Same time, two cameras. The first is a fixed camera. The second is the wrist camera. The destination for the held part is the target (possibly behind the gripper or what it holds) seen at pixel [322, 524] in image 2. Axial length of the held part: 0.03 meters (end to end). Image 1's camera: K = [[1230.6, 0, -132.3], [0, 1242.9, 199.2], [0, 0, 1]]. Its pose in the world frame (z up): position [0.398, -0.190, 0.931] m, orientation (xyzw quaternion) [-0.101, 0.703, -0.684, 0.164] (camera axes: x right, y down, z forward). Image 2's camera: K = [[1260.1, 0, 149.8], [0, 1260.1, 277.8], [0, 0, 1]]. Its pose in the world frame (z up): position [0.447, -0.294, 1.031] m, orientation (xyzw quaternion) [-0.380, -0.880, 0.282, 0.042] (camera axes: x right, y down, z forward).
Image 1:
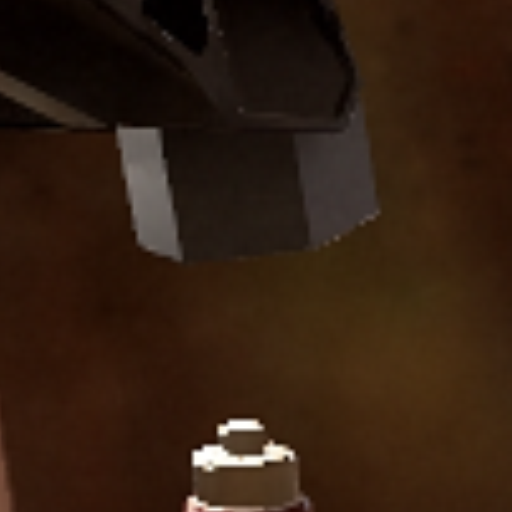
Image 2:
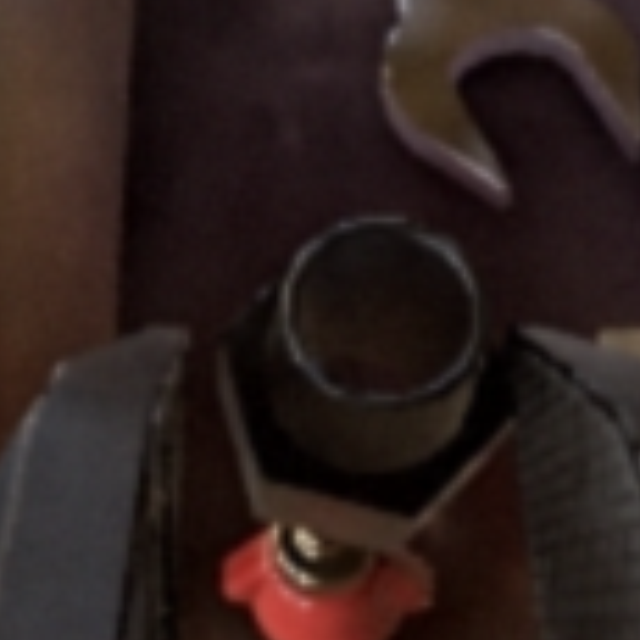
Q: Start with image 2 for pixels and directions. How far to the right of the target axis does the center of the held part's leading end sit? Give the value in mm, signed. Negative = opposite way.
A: 3
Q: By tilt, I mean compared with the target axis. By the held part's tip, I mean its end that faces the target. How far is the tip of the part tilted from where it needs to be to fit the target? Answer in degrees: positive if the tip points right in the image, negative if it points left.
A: -5°
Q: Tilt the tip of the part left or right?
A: Right
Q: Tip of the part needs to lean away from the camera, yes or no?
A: No
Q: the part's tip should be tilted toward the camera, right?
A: yes
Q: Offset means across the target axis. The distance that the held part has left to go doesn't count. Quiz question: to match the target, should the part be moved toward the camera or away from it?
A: Toward it
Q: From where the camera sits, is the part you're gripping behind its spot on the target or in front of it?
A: Behind
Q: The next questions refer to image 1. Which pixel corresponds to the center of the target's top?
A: (240, 425)
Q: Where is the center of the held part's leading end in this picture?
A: (254, 232)
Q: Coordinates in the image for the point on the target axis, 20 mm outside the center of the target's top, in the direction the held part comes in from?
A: (224, 241)
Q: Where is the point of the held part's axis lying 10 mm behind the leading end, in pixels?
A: (238, 140)
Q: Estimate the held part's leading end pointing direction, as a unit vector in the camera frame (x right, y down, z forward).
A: [0.21, 0.96, 0.15]
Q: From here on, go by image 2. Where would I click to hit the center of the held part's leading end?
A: (349, 424)
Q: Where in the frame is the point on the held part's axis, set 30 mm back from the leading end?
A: (386, 309)
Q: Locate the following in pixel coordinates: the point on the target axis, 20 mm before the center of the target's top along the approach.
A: (316, 446)
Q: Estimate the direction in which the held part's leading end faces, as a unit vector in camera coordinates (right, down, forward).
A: [0.06, 0.38, 0.92]
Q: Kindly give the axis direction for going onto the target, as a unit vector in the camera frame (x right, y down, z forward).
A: [0.14, 0.53, 0.84]
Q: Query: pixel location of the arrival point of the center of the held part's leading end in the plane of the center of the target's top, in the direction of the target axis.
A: (351, 509)
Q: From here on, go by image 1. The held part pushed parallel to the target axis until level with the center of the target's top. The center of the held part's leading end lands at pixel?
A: (272, 427)
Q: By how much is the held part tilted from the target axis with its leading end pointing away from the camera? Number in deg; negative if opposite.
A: 10
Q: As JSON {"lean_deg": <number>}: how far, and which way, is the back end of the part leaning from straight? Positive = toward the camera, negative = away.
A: {"lean_deg": 10}
